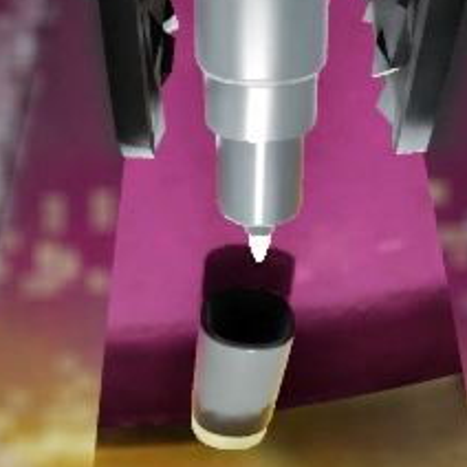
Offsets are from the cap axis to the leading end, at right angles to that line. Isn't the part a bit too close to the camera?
Yes

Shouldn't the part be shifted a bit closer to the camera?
No

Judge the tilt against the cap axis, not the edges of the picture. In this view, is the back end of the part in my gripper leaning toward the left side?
Yes

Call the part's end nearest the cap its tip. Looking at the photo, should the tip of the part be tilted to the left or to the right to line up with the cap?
To the left.
